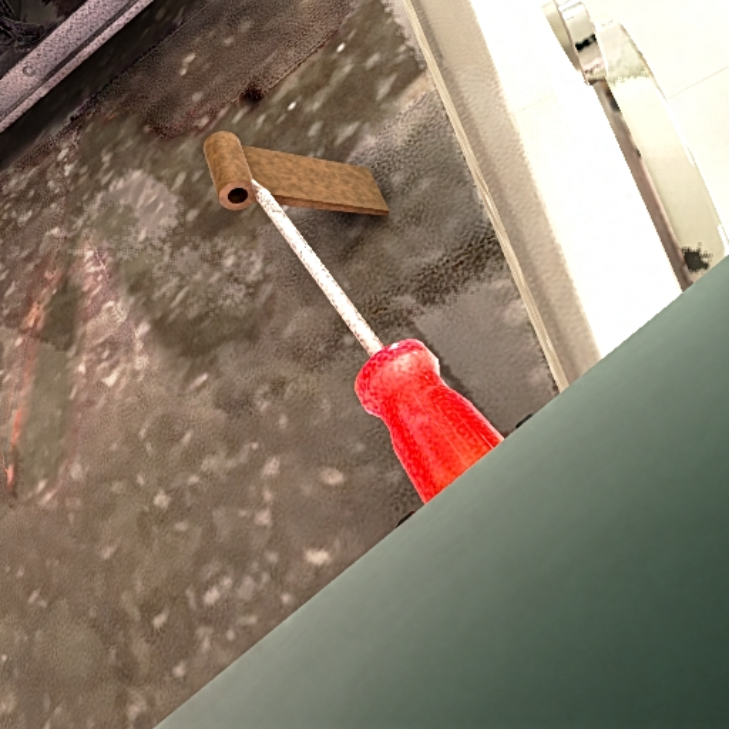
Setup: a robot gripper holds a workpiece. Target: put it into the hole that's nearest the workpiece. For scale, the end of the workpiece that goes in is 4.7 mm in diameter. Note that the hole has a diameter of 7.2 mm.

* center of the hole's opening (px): [237, 195]
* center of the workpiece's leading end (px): [252, 181]
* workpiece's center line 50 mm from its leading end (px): [318, 273]
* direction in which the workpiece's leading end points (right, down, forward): [-0.50, -0.71, 0.51]
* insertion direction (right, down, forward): [-0.32, -0.81, 0.49]
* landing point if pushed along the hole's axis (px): [251, 178]
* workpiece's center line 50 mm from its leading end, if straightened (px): [290, 290]
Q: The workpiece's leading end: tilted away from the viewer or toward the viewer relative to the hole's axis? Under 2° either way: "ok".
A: away
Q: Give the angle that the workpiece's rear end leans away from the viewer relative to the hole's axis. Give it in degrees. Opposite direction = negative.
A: -3
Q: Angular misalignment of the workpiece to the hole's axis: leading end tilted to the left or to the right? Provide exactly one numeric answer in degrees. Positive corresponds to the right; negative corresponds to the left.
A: -12
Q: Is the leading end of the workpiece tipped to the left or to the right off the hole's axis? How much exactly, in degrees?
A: left, 12°
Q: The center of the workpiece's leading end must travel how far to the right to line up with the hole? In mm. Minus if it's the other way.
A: -6
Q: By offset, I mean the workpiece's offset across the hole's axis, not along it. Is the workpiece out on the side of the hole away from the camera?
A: No
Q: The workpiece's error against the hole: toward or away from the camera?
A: Toward
